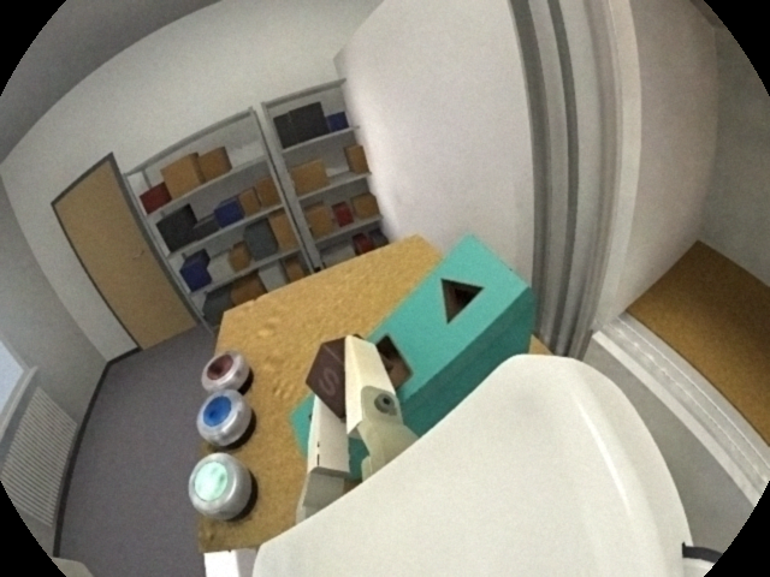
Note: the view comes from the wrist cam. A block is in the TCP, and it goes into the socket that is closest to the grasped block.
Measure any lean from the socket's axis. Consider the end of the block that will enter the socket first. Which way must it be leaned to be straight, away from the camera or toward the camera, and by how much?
Toward the camera, 6.6°
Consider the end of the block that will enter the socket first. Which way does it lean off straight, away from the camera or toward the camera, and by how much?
Away from the camera, 6.6°
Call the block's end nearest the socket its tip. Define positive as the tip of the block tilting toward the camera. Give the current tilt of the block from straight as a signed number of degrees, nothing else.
-6.6
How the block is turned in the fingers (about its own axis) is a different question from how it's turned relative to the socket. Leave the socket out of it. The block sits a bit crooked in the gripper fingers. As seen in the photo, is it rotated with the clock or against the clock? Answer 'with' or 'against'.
against
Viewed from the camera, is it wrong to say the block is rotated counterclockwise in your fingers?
No
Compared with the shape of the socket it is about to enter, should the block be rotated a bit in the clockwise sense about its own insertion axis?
Yes
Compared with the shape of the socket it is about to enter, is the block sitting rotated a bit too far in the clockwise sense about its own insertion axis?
No
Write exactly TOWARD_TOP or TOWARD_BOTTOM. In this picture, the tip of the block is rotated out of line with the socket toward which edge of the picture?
TOWARD_TOP
